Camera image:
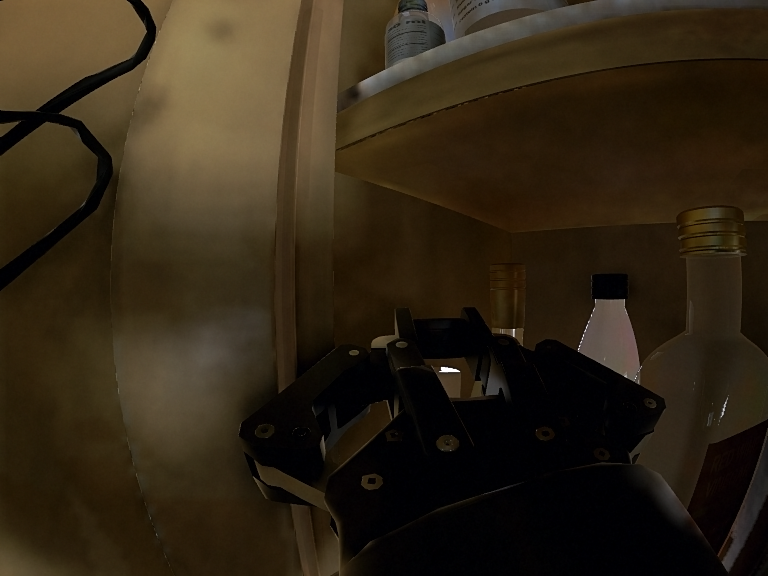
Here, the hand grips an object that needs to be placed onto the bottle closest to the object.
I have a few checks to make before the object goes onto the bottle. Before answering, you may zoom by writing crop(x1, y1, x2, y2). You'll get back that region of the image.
crop(360, 320, 460, 420)
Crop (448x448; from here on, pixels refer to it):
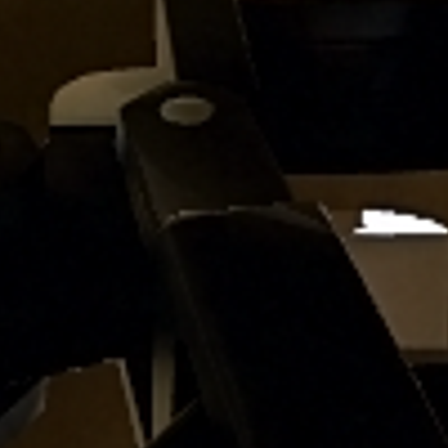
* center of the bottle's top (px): [342, 237]
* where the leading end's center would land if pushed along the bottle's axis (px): [344, 237]
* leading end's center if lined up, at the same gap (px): [343, 166]
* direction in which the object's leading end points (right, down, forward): [0.00, 0.99, -0.14]
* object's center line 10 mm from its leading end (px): [345, 77]
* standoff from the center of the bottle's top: 8.2 mm
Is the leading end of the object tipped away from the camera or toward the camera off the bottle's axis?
toward
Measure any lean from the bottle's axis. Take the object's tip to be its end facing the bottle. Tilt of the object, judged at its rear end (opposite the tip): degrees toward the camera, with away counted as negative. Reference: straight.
-7.9°
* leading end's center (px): [346, 166]
